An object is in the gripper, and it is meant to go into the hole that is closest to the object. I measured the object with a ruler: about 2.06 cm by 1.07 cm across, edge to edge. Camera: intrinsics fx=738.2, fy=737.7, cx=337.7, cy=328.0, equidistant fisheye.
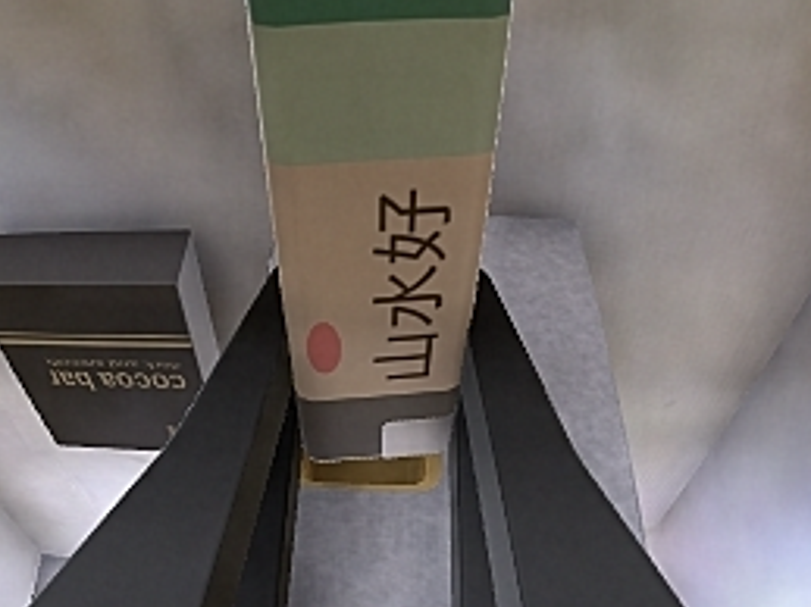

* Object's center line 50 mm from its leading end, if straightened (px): [381, 131]
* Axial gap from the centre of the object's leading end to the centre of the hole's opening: 17.0 mm

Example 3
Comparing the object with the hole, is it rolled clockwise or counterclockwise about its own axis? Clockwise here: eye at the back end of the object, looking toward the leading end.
Counterclockwise
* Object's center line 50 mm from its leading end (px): [379, 129]

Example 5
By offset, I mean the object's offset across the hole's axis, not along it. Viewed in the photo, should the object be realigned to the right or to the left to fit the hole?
Left

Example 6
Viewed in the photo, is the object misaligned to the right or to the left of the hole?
Right
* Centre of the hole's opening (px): [364, 454]

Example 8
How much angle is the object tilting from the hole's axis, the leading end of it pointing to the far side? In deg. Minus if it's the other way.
0
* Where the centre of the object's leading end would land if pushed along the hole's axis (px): [375, 490]
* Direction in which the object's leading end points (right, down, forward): [0.03, 0.65, 0.76]

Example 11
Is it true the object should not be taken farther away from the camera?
No
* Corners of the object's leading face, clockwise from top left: [304, 411], [440, 400], [450, 456], [308, 469]
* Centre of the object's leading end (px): [376, 434]

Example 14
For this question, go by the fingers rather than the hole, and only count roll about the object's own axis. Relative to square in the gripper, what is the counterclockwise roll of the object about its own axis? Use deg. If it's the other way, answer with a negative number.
8

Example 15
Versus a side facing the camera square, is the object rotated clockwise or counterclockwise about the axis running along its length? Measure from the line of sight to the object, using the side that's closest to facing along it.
Counterclockwise
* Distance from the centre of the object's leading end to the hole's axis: 7.0 mm
